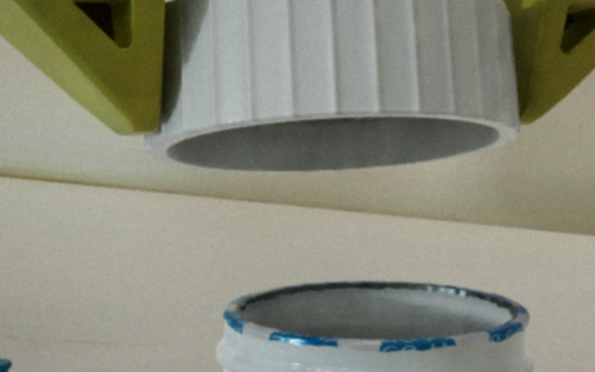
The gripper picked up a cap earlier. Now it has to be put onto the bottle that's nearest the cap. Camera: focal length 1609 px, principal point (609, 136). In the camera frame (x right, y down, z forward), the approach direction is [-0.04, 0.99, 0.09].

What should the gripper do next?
Tilt the cap's top 4.5° to the right and 14.9° nearer to the camera, pivoting on its lower end. Shift the cap 5 mm to the right and 2 mm further from the camera. Then slide it straight on.

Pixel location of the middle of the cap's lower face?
(336, 146)

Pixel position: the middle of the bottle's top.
(379, 307)

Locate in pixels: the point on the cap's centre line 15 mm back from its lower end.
(329, 18)

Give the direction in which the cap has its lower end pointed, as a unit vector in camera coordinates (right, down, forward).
[0.08, 0.99, -0.15]

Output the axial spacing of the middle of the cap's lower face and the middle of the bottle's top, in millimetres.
19 mm

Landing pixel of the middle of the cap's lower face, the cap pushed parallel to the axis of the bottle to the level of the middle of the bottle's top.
(332, 311)

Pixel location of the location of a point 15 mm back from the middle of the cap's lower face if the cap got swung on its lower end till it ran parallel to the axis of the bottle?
(339, 14)
